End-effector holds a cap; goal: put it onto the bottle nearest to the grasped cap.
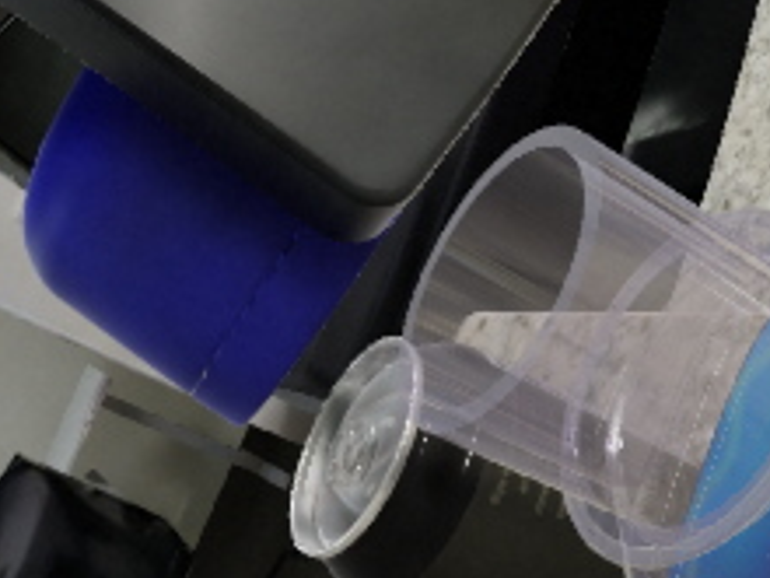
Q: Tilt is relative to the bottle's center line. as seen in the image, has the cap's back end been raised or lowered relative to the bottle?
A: it's been raised.

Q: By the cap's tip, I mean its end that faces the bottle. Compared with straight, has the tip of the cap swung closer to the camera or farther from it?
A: closer

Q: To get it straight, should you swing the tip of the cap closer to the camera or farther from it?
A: farther
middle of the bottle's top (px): (489, 274)
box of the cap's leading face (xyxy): [240, 66, 485, 429]
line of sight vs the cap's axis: 87°
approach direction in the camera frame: [0.87, 0.42, 0.25]
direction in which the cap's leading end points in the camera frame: [0.83, 0.56, 0.01]
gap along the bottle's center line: 10 mm
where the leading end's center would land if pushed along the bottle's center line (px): (477, 307)
